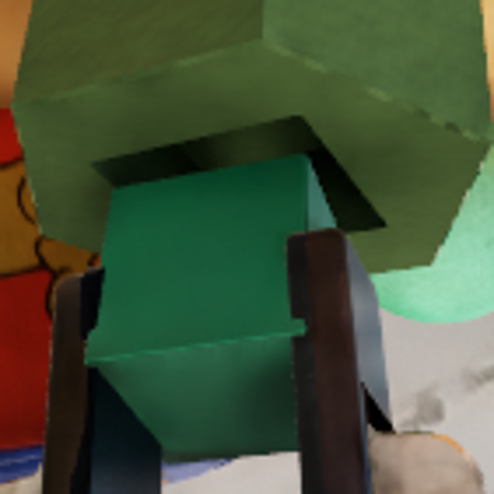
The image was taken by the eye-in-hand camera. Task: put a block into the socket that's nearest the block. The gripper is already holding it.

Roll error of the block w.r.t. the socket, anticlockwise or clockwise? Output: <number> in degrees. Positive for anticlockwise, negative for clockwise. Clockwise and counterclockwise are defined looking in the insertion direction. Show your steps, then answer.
Across its leading end, its midline runs from (148, 246) to (333, 215)
Matched to the socket, that would run from (154, 254) to (328, 207)
So it's rolled about 8° clockwise
Answer: -8

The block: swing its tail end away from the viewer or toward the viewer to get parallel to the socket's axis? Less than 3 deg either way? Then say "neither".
away

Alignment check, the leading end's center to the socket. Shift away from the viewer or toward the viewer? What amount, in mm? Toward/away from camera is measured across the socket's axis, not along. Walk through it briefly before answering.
Leading end at (238, 231), socket at (243, 196)
Gap along the axis ≈ 6.4 mm
Pushed straight in, it lands at (240, 194)
Its miss has a component of 1.8 px toward the viewer
Scale that way ≈ 3.19 px/mm
Offset = 1.8 / 3.19 = 0.6 mm
Answer: away, 0.6 mm

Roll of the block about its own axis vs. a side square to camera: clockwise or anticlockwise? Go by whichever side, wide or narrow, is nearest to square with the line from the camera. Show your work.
Across its leading end, its midline runs from (148, 246) to (333, 215)
Square to the camera, that would run from (141, 225) to (335, 237)
So it's rolled about 20° anticlockwise
Answer: anticlockwise

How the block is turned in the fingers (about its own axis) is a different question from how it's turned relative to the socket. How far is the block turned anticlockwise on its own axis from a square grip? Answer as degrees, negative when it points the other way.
-1

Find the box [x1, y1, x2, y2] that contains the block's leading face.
[111, 150, 356, 299]

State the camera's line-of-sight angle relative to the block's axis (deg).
52 deg

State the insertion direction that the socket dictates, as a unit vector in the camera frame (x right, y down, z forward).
[0.07, -0.84, 0.53]

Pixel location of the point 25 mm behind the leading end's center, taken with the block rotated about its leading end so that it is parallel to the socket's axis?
(228, 393)
